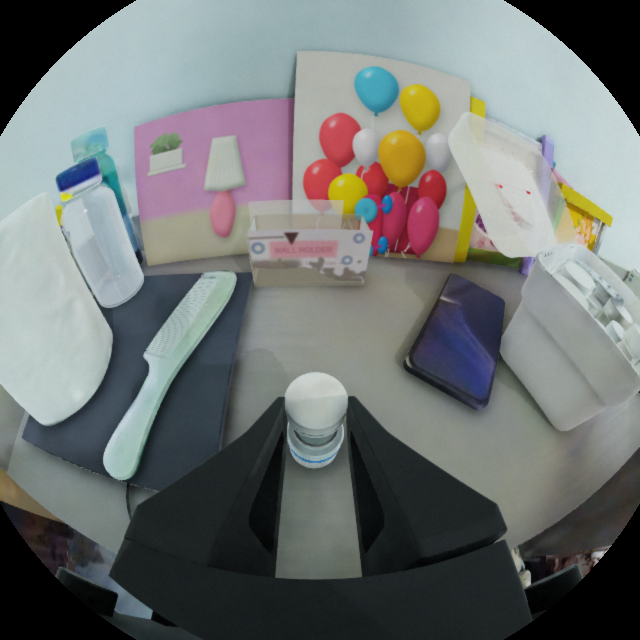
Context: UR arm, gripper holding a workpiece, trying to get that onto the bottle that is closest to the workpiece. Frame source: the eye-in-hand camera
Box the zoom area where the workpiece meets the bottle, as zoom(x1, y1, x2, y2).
zoom(240, 360, 360, 480)
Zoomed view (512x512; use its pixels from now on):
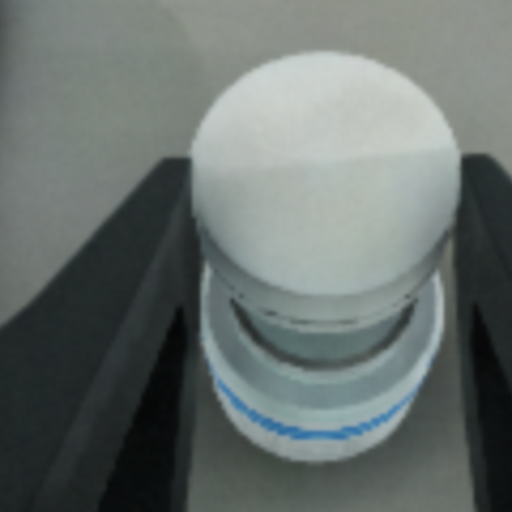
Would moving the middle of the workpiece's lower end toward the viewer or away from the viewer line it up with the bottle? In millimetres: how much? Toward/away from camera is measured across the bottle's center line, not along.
6 mm toward
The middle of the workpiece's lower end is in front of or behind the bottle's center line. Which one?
behind
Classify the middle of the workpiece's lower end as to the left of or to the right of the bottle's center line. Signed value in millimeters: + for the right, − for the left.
-1
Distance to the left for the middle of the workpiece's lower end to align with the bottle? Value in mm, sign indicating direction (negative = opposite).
-1
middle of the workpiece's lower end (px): x=323, y=211
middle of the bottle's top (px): x=323, y=281
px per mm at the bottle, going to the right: 9.1
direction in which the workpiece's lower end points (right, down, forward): [-0.04, 0.66, 0.75]
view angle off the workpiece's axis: 21°
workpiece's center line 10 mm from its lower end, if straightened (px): x=325, y=172
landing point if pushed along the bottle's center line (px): x=321, y=234
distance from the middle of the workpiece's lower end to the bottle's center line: 6 mm
